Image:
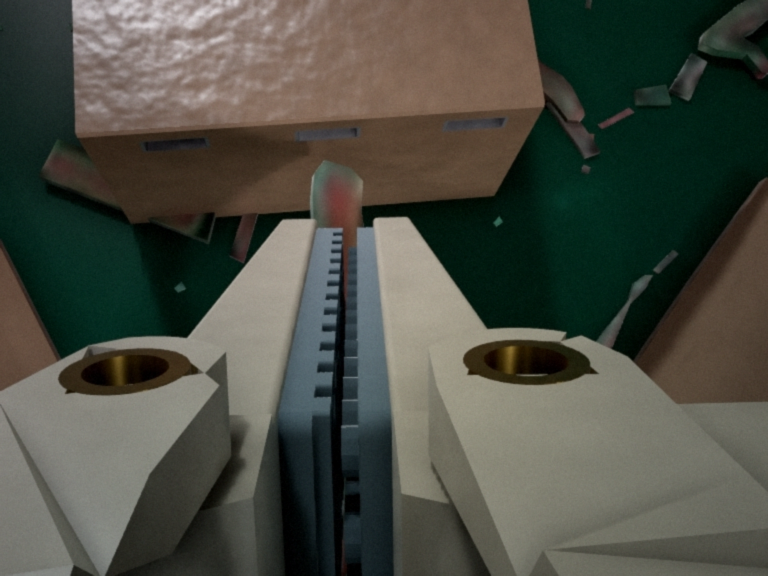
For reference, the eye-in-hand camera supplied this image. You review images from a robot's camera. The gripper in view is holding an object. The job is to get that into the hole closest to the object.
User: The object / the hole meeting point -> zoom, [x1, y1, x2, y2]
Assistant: [240, 100, 390, 250]
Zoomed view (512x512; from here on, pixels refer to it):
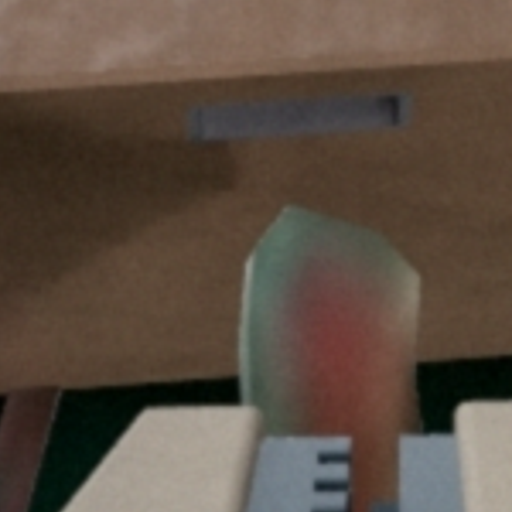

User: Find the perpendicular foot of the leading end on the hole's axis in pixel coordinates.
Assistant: (312, 241)

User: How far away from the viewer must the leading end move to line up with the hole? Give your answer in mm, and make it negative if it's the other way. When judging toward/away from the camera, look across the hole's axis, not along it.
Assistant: +2.7

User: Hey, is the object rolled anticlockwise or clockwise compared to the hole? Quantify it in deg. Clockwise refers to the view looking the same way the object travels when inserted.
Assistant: clockwise, 9°

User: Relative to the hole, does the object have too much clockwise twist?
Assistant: Yes.

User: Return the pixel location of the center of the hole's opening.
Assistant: (299, 117)

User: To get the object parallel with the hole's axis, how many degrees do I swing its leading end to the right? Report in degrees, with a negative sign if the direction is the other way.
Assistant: -1

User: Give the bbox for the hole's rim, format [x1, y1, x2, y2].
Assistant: [198, 93, 401, 140]

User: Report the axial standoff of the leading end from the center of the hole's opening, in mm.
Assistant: 5.3 mm

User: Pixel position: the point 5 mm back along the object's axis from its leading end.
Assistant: (327, 337)

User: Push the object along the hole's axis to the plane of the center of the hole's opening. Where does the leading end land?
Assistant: (304, 87)

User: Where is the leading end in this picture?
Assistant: (317, 214)

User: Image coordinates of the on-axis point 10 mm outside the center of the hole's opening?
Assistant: (323, 354)

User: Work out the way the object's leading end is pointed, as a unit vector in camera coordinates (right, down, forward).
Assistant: [-0.09, -0.97, 0.23]
